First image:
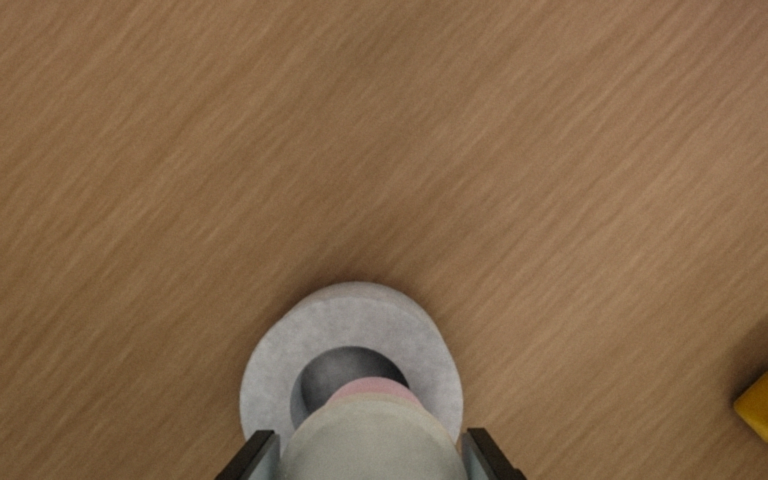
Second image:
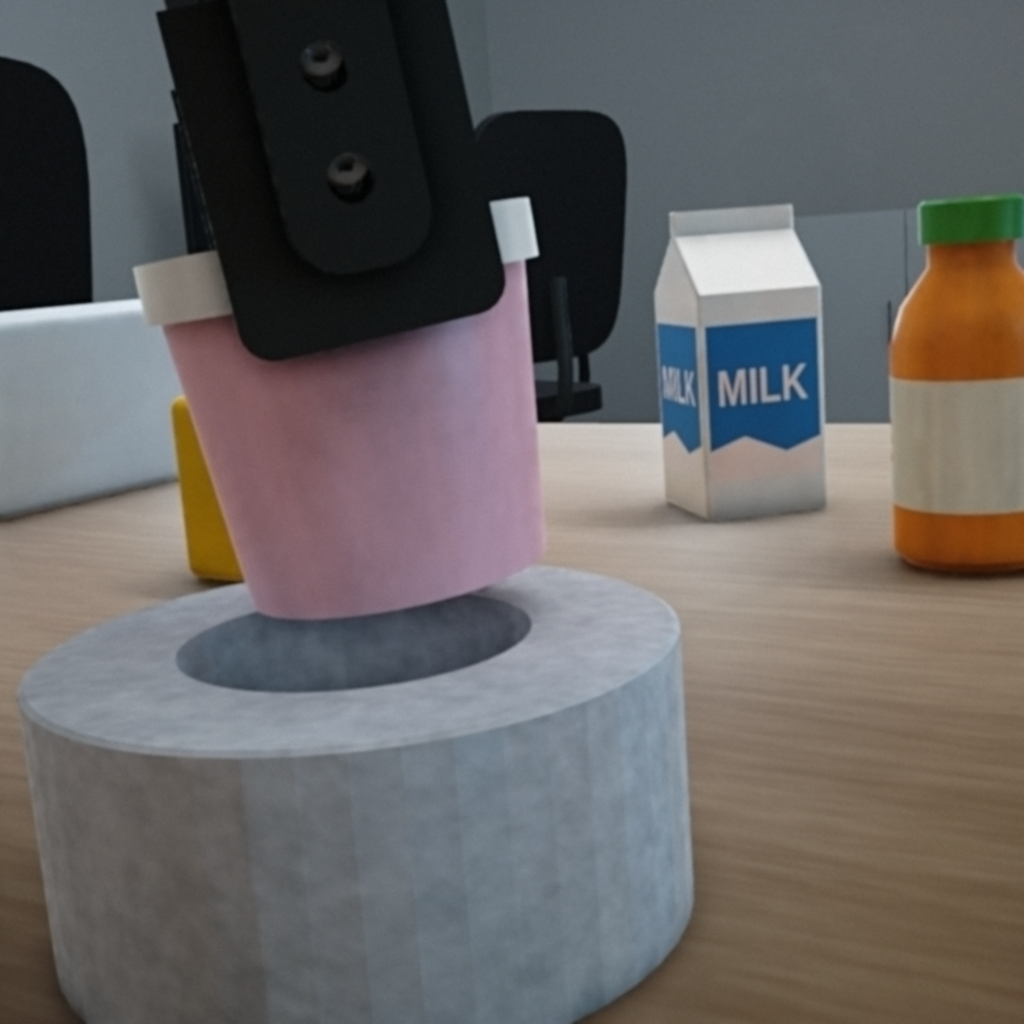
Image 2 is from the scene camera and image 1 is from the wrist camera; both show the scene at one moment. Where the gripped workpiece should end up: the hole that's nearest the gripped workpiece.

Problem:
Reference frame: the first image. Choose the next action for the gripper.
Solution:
Tilt the gripped workpiece's back end 5.9° further from the camera, pivoting on its leading end. Move the gripped workpiece 10.2 mm to the left and 7.0 mm nearer to the camera. Then slide it straight in.
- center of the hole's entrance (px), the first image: (351, 406)
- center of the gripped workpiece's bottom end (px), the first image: (373, 433)
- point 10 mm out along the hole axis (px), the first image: (349, 417)
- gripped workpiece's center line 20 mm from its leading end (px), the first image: (372, 456)
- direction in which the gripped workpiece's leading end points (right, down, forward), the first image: [-0.01, 0.06, 1.00]
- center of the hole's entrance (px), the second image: (355, 635)
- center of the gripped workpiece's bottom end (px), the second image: (400, 571)
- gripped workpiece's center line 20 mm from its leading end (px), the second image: (374, 440)
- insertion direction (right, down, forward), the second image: [0.07, 0.98, 0.19]
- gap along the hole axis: 6.3 mm
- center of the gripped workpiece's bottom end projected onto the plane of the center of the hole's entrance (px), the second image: (403, 613)
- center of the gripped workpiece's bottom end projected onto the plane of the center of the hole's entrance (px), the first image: (373, 426)
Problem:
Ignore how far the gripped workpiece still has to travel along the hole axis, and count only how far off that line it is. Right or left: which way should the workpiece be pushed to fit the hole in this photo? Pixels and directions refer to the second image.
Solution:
It should be pushed to the left.
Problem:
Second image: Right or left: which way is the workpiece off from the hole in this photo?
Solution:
It's off to the right.
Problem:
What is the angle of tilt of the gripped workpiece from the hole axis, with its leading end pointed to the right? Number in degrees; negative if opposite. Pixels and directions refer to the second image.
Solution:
5.9
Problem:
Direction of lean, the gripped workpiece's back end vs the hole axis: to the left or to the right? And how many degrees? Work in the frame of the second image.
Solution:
5.9° left
